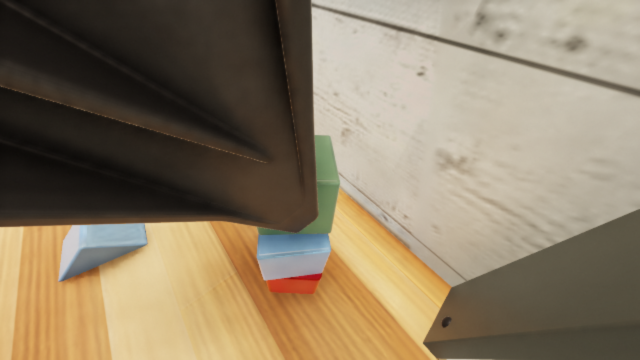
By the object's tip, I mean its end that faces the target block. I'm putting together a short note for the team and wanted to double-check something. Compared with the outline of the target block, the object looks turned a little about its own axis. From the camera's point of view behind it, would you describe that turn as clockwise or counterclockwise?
Clockwise

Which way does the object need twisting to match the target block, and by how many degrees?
Counterclockwise, 5°

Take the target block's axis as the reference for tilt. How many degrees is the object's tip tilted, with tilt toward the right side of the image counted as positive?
4°

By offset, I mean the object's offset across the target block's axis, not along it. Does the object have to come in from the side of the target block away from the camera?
Yes

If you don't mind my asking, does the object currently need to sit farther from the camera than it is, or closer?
closer

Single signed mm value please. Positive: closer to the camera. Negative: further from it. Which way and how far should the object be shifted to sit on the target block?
6.3

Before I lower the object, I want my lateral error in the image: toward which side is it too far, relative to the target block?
The right.

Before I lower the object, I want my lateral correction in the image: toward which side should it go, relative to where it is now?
The left.

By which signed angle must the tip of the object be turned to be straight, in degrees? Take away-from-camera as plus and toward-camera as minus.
+4°

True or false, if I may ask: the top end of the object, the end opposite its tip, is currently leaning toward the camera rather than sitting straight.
False
